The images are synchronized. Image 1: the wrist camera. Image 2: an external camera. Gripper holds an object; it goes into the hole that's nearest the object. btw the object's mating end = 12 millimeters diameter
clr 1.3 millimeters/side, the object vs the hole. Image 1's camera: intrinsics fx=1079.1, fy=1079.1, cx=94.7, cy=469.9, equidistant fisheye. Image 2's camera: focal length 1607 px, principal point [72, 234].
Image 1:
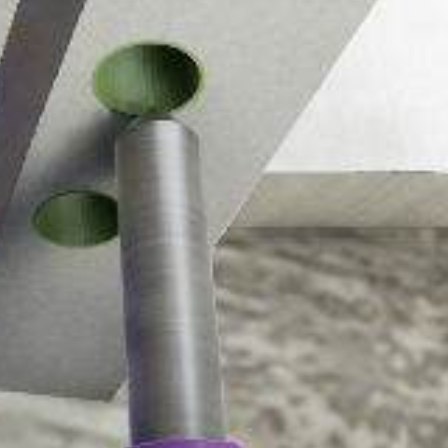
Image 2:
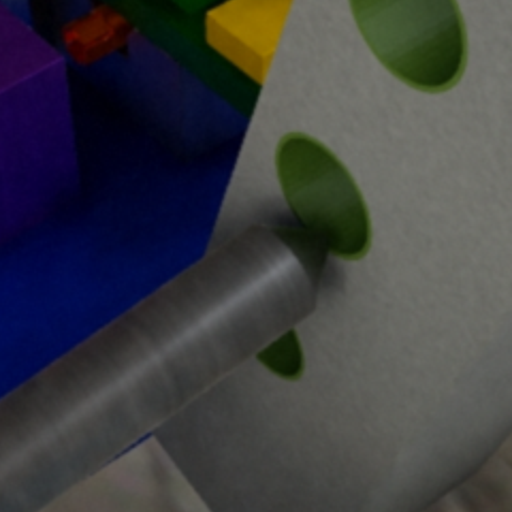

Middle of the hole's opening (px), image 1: [148, 80]
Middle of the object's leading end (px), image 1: [154, 109]
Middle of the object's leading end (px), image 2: [324, 238]
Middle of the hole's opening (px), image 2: [322, 196]
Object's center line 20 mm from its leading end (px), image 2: [184, 337]
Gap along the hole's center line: 0.4 mm
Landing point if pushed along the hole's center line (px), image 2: [326, 236]
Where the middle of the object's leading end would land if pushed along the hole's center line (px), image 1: [153, 107]
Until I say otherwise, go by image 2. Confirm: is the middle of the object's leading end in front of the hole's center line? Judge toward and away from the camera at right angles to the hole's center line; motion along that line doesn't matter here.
No
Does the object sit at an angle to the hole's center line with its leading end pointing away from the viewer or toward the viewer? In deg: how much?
5 degrees toward
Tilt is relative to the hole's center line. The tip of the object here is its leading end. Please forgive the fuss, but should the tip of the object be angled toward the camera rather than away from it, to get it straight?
No
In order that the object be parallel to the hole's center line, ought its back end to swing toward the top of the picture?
Yes
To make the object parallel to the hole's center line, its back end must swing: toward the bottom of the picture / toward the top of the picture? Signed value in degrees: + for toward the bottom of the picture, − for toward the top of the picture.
-3
